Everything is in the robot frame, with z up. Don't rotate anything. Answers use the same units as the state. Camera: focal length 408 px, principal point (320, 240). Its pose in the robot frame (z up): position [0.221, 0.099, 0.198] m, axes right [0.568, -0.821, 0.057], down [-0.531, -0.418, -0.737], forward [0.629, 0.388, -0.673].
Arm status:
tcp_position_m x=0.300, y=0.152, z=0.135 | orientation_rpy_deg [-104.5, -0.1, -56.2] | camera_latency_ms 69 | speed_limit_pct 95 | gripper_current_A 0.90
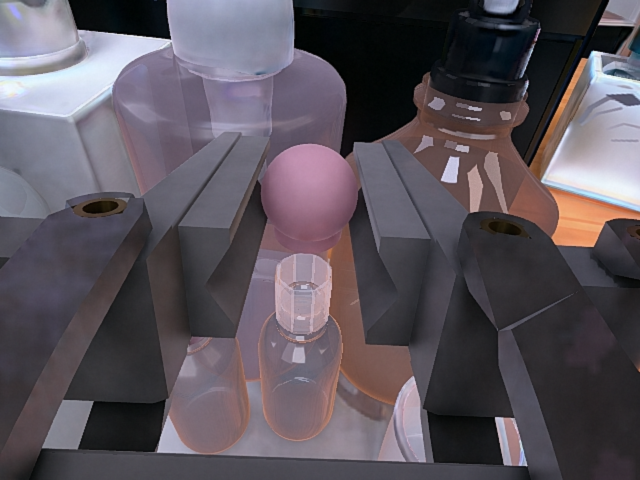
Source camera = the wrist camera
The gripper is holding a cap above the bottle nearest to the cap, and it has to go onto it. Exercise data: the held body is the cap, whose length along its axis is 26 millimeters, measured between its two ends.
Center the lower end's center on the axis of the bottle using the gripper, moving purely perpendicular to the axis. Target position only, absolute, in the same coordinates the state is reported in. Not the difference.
x=0.300, y=0.152, z=0.135

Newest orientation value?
[-104.5, -0.1, -56.2]

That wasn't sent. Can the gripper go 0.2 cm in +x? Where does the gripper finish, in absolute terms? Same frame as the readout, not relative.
x=0.302, y=0.152, z=0.135
